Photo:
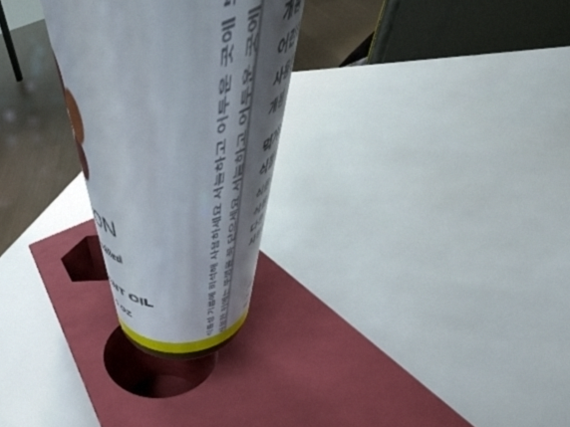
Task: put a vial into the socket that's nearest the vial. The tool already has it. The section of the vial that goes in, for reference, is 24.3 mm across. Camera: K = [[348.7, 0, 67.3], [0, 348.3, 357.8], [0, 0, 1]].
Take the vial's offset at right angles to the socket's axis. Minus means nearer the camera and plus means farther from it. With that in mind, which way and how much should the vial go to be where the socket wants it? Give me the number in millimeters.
+0.7 mm

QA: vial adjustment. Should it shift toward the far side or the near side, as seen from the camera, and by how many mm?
Far side, 0.7 mm

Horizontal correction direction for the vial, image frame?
left

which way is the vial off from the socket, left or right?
right
